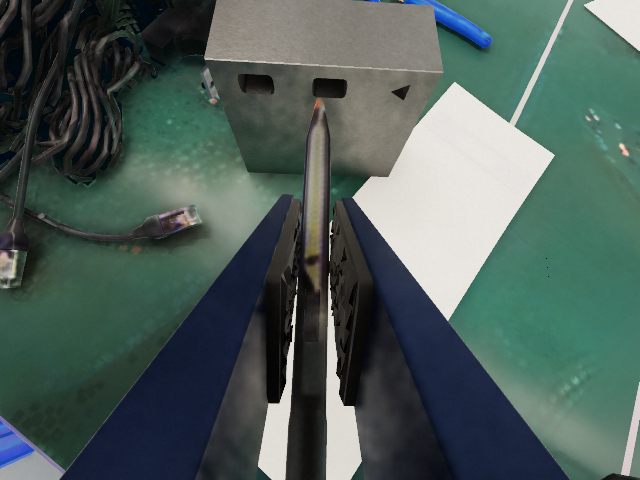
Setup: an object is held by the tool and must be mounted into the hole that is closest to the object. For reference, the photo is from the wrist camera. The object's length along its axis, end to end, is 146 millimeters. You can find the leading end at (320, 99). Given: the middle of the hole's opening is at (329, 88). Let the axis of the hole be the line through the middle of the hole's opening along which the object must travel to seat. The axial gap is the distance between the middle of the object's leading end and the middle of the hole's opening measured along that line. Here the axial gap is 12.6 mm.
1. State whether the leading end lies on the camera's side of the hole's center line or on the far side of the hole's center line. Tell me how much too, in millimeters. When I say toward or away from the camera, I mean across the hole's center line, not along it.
6.2 mm to the camera's side

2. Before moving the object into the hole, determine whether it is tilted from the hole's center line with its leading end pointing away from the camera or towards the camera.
towards

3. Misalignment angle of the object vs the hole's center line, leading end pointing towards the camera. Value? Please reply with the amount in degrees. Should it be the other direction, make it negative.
2

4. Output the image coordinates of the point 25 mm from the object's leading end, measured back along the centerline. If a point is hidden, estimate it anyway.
(318, 150)

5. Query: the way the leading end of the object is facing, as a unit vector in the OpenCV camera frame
[0.03, -0.96, 0.29]

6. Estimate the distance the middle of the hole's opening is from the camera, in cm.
14.1 cm

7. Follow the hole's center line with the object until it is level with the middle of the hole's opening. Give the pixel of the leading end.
(320, 76)

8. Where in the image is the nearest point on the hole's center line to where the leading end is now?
(329, 110)

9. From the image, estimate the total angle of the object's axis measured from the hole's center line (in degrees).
2
